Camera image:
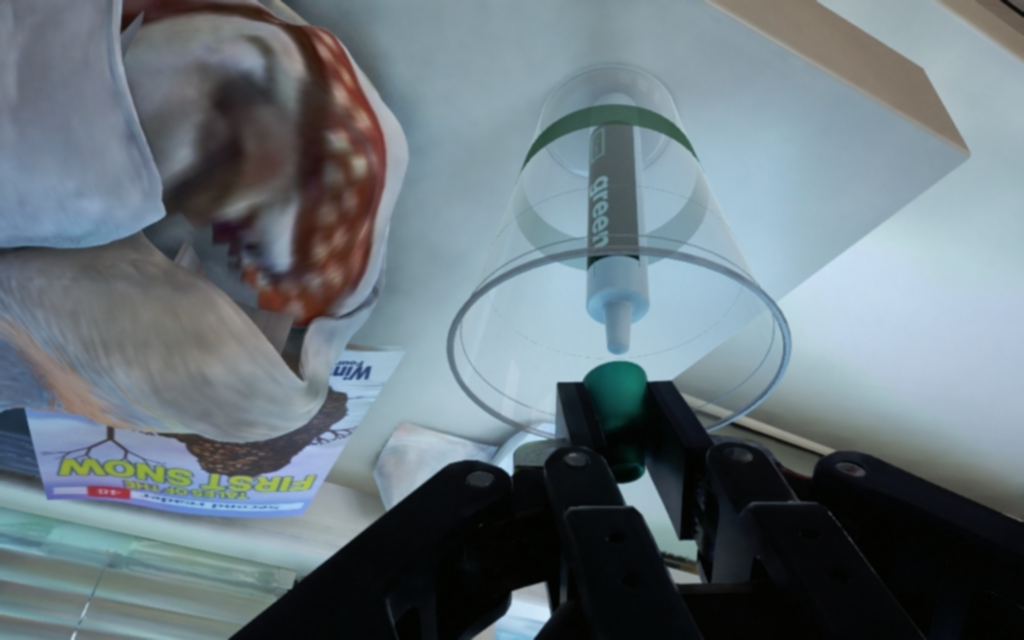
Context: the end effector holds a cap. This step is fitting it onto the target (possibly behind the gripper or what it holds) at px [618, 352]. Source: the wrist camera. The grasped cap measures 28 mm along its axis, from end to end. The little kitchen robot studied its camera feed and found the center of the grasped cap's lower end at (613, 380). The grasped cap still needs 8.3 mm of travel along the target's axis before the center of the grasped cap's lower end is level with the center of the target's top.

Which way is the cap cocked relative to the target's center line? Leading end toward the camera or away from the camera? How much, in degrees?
4 degrees away
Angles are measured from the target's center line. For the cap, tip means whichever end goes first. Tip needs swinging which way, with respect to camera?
Toward the camera.
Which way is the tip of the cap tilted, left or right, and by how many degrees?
Left, 4 degrees
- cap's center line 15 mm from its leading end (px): (618, 428)
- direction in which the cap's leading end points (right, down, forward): [0.01, -0.73, 0.69]
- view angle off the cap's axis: 52 degrees
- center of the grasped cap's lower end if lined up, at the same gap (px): (619, 378)
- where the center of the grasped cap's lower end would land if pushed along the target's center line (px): (612, 354)
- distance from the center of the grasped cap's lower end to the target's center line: 1.9 mm
